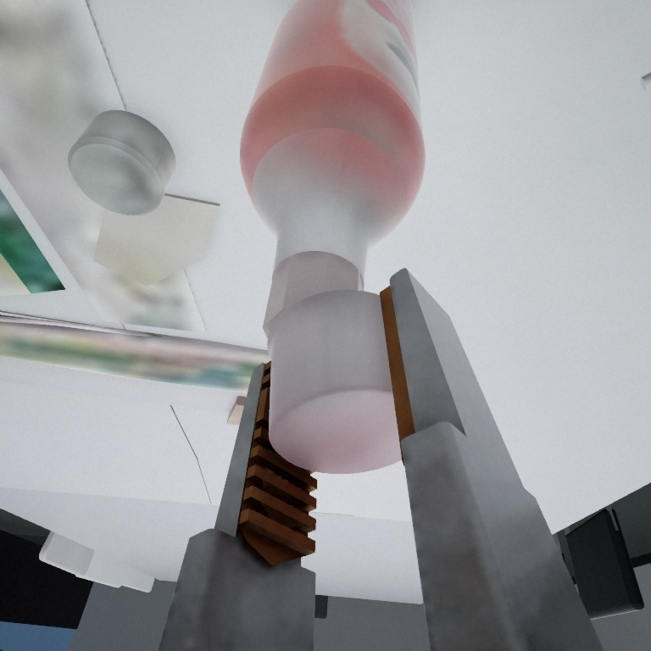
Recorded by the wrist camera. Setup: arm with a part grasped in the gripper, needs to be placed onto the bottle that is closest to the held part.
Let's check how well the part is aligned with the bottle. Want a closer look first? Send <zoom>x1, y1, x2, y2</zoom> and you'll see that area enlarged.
<zoom>140, 180, 510, 550</zoom>
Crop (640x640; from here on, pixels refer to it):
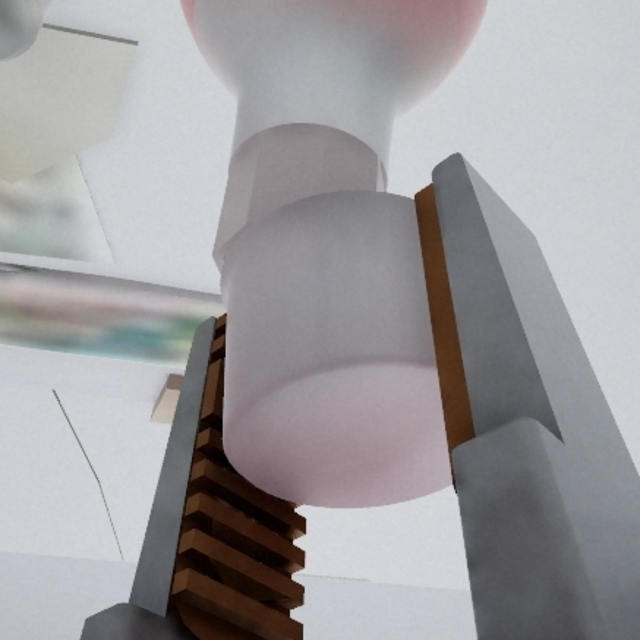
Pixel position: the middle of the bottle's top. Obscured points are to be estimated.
[297, 272]
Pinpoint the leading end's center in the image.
[347, 286]
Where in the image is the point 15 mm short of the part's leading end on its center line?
[359, 387]
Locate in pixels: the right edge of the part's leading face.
[471, 286]
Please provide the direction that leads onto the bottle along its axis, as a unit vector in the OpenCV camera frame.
[0.08, -0.79, 0.60]
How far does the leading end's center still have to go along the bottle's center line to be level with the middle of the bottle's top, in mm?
8.4 mm
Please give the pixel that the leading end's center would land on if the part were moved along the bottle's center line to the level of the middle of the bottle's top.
[351, 234]
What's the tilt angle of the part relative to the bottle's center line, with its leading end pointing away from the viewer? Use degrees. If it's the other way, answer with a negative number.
8
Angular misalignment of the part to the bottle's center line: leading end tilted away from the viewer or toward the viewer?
Away
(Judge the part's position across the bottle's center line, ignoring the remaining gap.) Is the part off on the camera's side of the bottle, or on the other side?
the camera's side
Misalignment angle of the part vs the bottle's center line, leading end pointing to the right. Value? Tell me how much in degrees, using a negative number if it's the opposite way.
-7
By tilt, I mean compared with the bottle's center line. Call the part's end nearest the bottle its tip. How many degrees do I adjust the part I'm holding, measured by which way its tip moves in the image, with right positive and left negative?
7°
